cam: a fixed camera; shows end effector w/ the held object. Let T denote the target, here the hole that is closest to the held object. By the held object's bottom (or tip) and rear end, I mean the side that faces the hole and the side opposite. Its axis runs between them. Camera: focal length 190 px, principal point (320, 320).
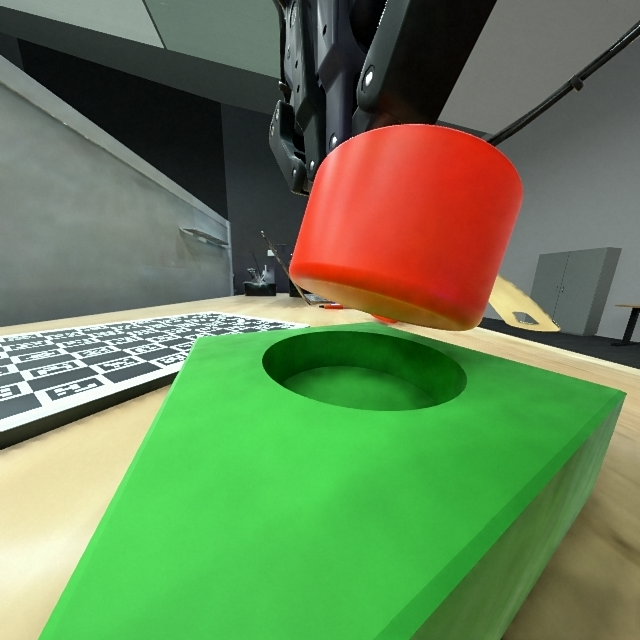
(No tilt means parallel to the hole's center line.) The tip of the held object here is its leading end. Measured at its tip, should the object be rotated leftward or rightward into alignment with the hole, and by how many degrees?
Rightward, 14°
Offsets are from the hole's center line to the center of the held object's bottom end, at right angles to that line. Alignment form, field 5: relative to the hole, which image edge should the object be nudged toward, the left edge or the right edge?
Left edge
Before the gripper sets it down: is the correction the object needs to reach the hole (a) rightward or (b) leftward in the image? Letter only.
b
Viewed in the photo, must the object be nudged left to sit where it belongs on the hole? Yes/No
Yes
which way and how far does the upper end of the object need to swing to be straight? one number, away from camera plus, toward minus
-13°
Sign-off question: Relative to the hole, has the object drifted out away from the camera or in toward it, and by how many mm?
Out away from the camera, 2.0 mm
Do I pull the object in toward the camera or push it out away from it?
Pull it in toward the camera, 2.0 mm.
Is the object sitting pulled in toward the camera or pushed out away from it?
Pushed out away from the camera, 2.0 mm.
